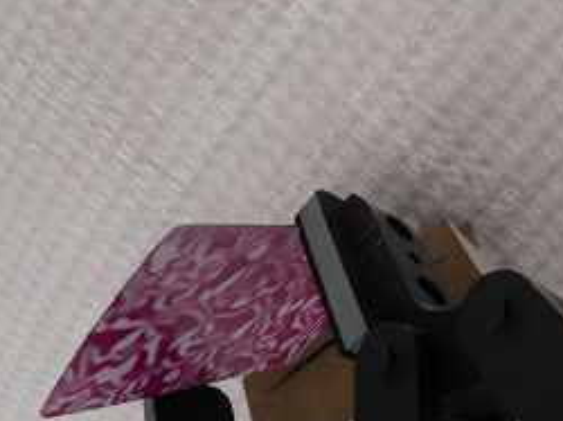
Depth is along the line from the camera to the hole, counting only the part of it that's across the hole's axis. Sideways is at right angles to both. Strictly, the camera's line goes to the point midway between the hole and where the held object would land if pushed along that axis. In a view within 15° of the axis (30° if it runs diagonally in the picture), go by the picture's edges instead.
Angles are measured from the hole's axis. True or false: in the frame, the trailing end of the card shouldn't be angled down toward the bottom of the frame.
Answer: True
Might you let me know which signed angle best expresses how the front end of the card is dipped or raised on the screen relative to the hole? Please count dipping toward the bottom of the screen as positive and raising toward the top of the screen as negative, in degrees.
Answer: -21°
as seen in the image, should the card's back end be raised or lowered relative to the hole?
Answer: it should be raised.
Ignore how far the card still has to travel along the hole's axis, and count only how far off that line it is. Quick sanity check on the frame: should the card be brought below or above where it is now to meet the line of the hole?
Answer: Below
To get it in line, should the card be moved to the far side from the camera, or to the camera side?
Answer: To the far side from the camera, 4.8 mm.
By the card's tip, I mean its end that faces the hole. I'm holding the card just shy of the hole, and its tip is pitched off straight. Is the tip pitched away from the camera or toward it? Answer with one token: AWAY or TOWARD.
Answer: AWAY
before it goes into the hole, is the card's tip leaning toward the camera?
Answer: no
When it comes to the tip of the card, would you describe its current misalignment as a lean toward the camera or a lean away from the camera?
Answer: Away
